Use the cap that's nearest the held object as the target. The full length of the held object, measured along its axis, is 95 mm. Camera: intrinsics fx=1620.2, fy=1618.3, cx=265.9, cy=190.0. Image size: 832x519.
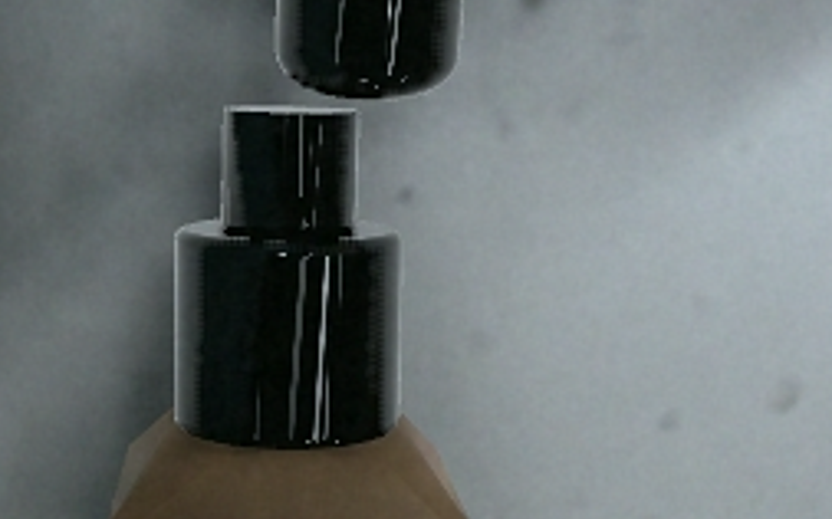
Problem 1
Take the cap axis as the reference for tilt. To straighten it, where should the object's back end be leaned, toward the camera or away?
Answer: It should be leaned away from the camera.

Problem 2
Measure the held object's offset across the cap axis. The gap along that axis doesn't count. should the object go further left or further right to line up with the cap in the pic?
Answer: further right

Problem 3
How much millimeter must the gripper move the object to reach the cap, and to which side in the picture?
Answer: 6.0 mm to the right
